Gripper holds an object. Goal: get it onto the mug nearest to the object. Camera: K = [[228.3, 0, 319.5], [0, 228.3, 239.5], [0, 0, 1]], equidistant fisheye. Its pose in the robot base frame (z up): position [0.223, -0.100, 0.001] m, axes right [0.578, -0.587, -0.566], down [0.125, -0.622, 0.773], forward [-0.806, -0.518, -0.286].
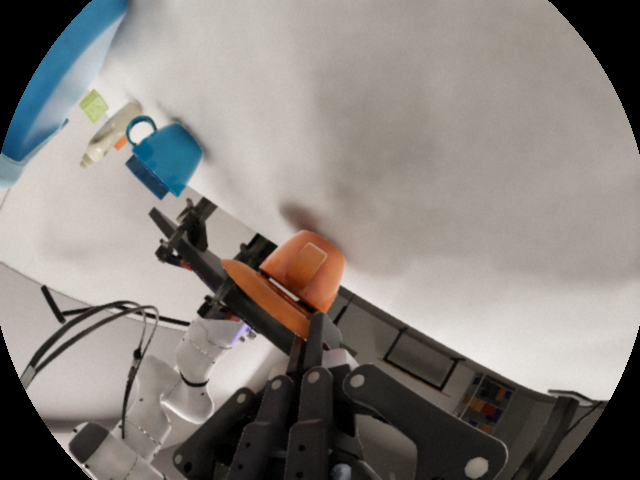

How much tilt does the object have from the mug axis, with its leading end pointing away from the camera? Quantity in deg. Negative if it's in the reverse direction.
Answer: -3.0
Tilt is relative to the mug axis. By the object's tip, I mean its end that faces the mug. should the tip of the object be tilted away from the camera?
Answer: yes
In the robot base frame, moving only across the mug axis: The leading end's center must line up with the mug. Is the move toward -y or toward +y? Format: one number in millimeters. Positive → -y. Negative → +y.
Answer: 6.9
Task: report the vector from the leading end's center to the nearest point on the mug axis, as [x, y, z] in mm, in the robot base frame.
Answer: [-9.5, -6.9, 0.0]
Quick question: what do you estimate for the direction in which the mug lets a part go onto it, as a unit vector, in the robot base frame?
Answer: [0.00, 0.00, -1.00]
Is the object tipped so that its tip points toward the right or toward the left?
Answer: Its tip points toward the right.
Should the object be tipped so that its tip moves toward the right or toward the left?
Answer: Its tip should move toward the left.
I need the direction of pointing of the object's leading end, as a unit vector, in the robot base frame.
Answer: [0.07, -0.01, -1.00]
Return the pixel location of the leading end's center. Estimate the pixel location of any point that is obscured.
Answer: (287, 296)
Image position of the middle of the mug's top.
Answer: (291, 292)
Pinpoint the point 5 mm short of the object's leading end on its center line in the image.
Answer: (282, 302)
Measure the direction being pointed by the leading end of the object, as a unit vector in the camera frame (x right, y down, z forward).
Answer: [0.61, -0.75, 0.23]
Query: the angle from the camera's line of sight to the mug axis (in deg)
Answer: 88.2 deg
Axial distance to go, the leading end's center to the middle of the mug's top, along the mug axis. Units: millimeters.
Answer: 4.2 mm
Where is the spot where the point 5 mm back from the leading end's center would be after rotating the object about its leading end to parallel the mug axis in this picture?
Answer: (283, 302)
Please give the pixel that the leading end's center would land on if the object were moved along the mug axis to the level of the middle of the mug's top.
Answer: (291, 291)
